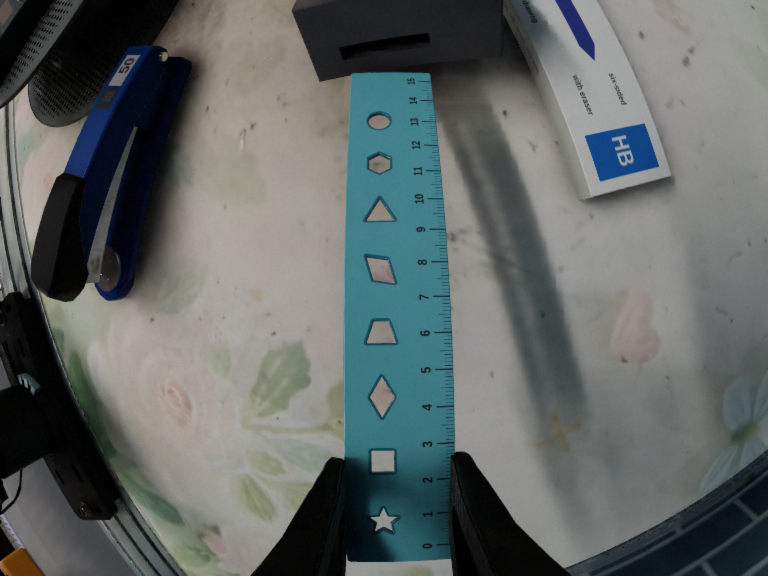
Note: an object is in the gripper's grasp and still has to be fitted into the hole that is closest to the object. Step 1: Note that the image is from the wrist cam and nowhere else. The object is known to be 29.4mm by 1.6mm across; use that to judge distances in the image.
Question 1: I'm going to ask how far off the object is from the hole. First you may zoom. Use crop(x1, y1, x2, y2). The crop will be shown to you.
crop(140, 0, 600, 460)
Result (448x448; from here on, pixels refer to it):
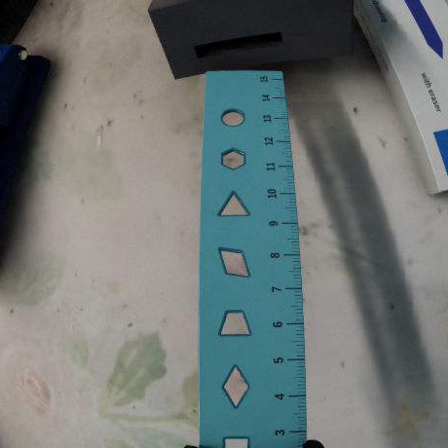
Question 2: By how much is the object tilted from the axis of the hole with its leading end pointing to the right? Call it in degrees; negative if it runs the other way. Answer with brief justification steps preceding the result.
Leading end at (244, 71)
50 mm back along its center line: (247, 181)
If it were straight, that would be at (248, 163)
The difference has a component of 1.6 px to the left
At about 3.3 px/mm, that's 1.6 / 3.3 = 0.5 mm
Its tail end leans asin(0.5 / 50) = 1° that way, so its leading end points to the right
Answer: 1
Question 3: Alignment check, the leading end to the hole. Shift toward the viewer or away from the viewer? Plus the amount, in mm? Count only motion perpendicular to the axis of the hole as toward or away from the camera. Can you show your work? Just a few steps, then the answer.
Leading end at (244, 71), hole at (238, 44)
Gap along the axis ≈ 7.8 mm
Pushed straight in, it lands at (243, 61)
Its miss has a component of 17.1 px away from the viewer
Scale that way ≈ 2.09 px/mm
Offset = 17.1 / 2.09 = 8.2 mm
Answer: toward, 8.2 mm
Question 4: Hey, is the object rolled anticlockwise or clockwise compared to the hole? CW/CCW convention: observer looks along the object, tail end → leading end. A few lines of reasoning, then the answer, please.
Across its leading end, its midline runs from (205, 72) to (282, 72)
Matched to the hole, that would run from (207, 77) to (282, 67)
So it's rolled about 11° clockwise
Answer: clockwise
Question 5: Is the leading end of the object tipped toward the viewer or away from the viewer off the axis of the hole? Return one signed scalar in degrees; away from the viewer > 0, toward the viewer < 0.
-10
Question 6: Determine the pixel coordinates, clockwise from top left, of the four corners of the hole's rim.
(193, 46), (281, 31), (283, 45), (197, 59)
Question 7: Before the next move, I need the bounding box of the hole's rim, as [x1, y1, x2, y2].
[193, 31, 283, 59]
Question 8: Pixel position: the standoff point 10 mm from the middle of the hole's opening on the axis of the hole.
(239, 57)
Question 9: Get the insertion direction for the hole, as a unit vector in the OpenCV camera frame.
[-0.01, -0.91, 0.42]
